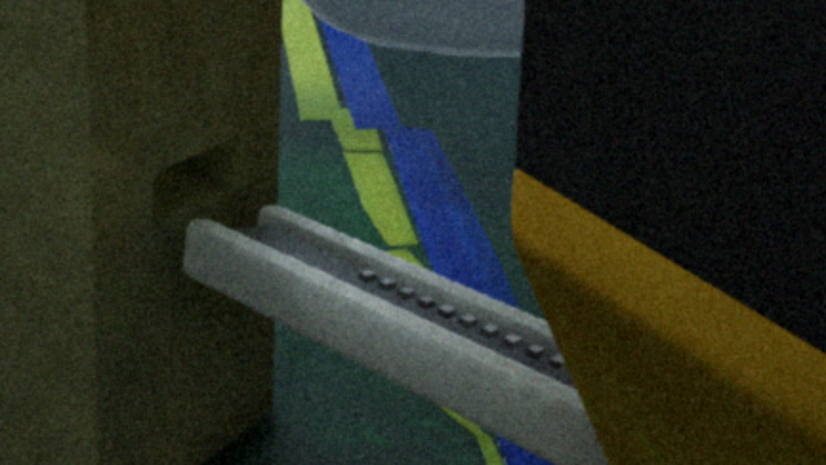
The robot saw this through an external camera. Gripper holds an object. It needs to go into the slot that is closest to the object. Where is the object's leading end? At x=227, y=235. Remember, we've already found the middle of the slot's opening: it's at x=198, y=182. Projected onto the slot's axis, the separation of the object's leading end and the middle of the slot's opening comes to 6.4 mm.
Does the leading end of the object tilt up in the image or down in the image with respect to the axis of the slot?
up
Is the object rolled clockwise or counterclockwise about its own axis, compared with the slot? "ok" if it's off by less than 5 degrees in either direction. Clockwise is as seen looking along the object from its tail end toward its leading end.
clockwise
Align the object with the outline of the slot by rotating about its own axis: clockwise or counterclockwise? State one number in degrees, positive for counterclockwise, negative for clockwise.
10
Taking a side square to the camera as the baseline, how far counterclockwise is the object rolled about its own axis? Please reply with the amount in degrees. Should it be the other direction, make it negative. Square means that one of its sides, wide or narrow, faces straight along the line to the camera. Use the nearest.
26
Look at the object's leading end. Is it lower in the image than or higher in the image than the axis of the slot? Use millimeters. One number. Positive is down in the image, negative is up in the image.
5
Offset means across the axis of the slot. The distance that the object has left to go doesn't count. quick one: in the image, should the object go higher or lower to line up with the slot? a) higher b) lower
a
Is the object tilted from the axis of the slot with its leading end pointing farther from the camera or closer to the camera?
farther
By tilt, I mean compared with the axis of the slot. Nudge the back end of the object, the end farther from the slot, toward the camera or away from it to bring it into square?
Away from it
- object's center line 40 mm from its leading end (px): x=496, y=362
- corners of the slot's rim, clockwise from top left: x=152, y=173, x=240, y=134, x=239, y=189, x=153, y=232
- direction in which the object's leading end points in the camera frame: [-0.74, -0.23, 0.63]
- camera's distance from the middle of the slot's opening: 15.6 cm
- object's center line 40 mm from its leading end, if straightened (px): x=521, y=348
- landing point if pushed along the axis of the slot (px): x=187, y=220
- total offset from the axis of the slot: 5 mm
